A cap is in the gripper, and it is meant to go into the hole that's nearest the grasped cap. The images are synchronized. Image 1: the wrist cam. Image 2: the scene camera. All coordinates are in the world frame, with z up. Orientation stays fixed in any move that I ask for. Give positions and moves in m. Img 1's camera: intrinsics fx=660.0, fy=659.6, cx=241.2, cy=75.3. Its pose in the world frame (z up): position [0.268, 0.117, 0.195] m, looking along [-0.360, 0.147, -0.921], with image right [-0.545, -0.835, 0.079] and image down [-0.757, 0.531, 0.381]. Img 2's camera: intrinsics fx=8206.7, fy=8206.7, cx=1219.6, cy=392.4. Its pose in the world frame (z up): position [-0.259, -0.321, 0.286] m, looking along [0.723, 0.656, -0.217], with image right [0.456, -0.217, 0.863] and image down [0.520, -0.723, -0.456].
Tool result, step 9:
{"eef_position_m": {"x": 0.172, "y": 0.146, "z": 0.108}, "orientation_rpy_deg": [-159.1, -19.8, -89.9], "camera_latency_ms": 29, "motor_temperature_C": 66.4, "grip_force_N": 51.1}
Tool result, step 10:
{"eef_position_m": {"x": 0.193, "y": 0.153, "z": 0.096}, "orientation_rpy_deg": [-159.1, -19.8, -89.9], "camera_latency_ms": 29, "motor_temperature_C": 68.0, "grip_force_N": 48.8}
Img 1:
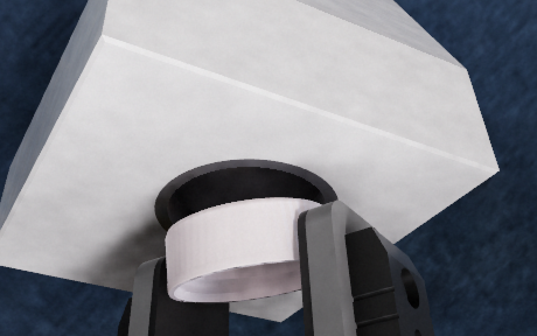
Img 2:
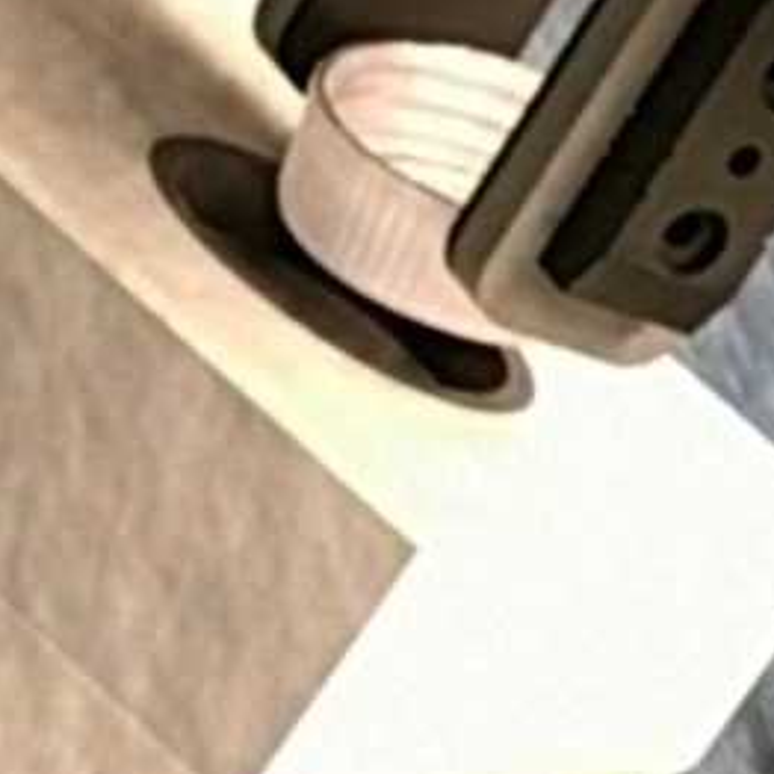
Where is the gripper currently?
{"x": 0.193, "y": 0.153, "z": 0.096}

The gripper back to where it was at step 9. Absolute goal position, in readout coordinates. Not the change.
{"x": 0.172, "y": 0.146, "z": 0.108}
